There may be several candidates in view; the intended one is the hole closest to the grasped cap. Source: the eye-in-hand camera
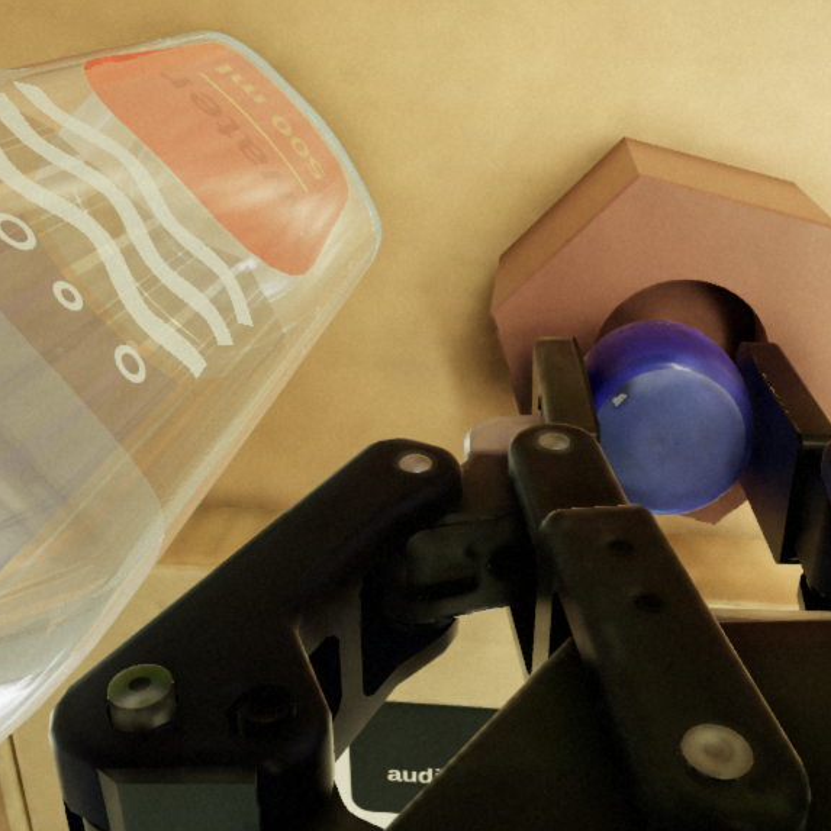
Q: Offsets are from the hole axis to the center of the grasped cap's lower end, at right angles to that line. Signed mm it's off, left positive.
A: 6.2 mm
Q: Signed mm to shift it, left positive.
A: -6.2 mm
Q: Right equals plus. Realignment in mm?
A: 6.2 mm
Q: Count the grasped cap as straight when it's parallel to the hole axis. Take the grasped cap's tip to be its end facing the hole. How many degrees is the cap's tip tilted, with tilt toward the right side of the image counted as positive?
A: -2°
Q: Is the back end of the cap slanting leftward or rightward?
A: It slants rightward.
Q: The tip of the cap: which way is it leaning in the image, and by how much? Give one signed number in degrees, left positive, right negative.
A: 2°
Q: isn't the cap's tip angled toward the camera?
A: no
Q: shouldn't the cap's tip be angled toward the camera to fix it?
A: yes
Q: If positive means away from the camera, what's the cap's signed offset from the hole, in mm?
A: +4.2 mm
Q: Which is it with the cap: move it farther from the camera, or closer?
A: Move it closer to the camera, 4.2 mm.
